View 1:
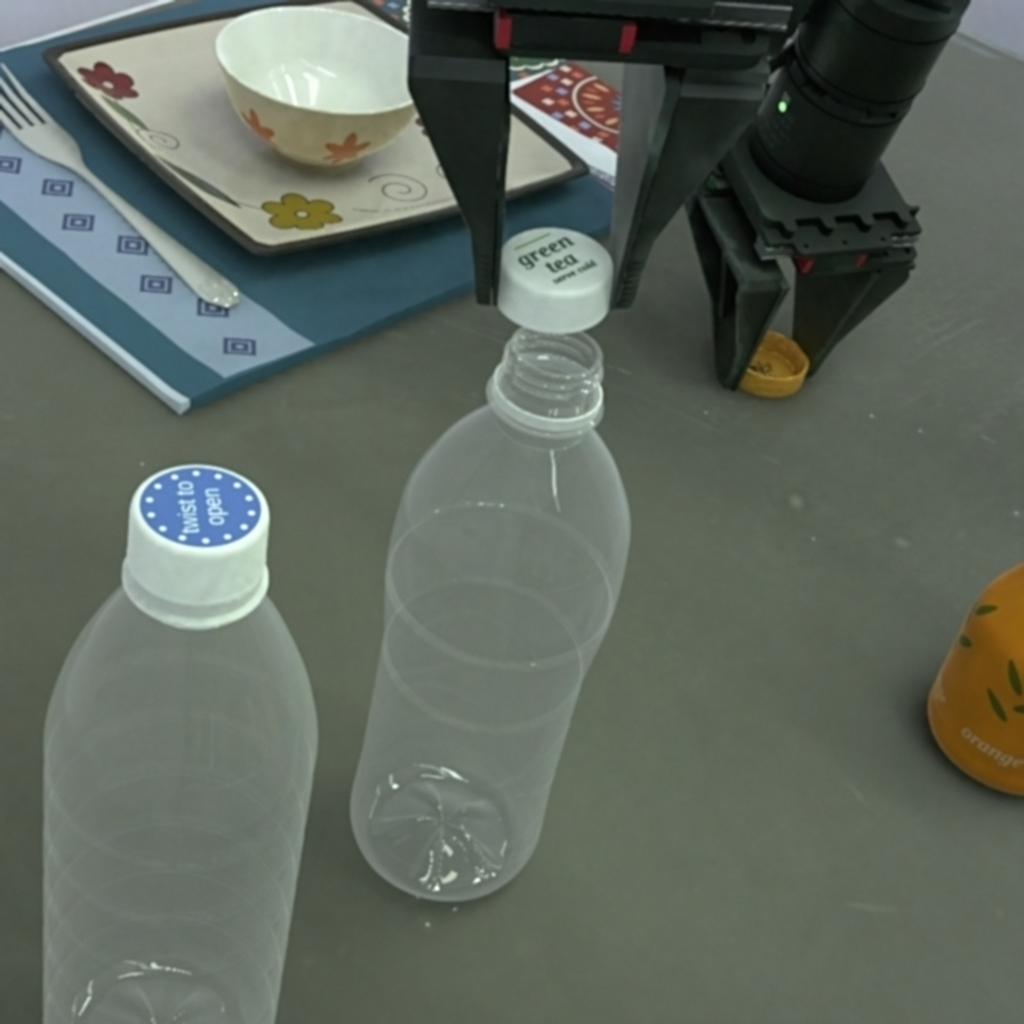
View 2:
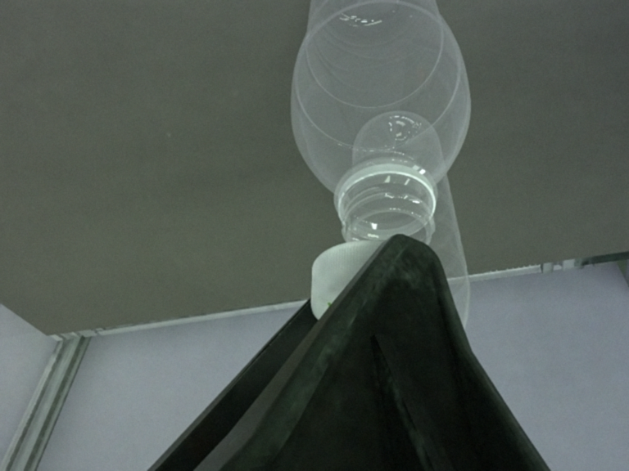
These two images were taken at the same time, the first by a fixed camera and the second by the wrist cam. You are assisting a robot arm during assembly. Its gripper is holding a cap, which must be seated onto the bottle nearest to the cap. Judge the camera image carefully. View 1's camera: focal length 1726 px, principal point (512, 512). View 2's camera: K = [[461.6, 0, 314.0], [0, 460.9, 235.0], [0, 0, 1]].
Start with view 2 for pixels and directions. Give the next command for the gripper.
Tilt the cap's back end 6.0 degrees closer to the camera, pivoting on its leading end. Move the cap 6.3 mm right. Then guide it straight on.
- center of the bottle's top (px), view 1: (557, 348)
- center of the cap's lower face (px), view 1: (551, 298)
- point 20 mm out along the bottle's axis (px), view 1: (572, 286)
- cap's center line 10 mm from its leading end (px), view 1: (555, 267)
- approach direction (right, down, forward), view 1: [-0.18, 0.74, 0.64]
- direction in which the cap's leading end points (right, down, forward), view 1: [-0.09, 0.72, 0.69]
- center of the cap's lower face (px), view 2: (367, 271)
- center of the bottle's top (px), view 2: (388, 238)
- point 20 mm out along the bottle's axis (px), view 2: (392, 295)
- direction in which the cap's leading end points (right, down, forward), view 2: [0.05, -0.81, 0.59]
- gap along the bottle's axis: 12.2 mm
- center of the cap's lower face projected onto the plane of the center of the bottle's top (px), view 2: (366, 238)
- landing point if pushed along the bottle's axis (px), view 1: (543, 335)
